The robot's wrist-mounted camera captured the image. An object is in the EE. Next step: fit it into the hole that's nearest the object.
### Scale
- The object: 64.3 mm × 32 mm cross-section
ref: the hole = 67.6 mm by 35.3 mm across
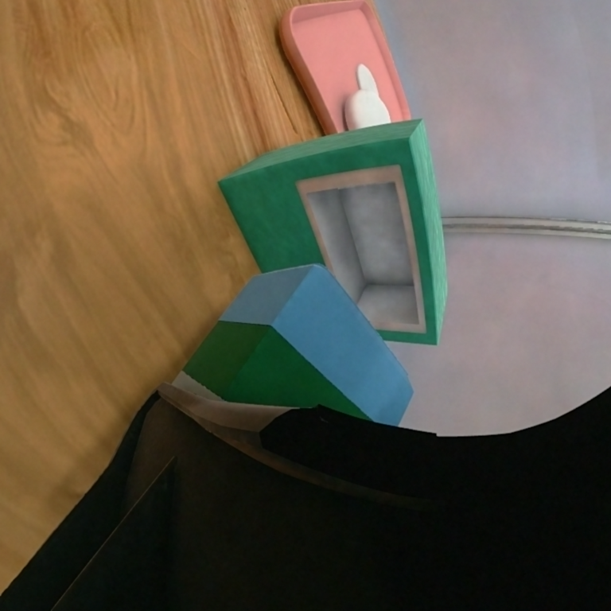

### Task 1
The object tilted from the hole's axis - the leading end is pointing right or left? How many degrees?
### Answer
right, 4°
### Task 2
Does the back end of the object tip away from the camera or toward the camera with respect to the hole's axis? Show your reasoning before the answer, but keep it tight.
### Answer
Leading end at [345, 327]
20 mm back along its center line: [316, 375]
If it were straight, that would be at [322, 373]
The difference has a component of 6.6 px away from the camera
At about 1.47 px/mm, that's 6.6 / 1.47 = 4.5 mm
Its back end leans asin(4.5 / 20) = 13° that way, so its leading end points toward the camera
=> away
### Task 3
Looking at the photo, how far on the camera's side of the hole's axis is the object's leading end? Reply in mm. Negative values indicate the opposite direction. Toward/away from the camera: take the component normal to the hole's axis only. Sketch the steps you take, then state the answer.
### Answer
Leading end at [345, 327], hole at [369, 263]
Gap along the axis ≈ 32.6 mm
Pushed straight in, it lands at [372, 271]
Its miss has a component of 6.0 px away from the camera
Scale that way ≈ 1.84 px/mm
Offset = 6.0 / 1.84 = 3.3 mm
=> -3.3
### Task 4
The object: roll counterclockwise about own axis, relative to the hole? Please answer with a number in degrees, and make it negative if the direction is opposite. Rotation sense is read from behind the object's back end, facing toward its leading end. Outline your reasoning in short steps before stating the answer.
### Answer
Across its leading end, its midline runs from [292, 265] to [383, 372]
Matched to the hole, that would run from [312, 264] to [367, 368]
So it's rolled about 16° counterclockwise
=> 16
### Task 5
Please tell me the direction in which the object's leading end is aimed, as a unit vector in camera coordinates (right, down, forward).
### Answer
[0.51, -0.75, 0.41]
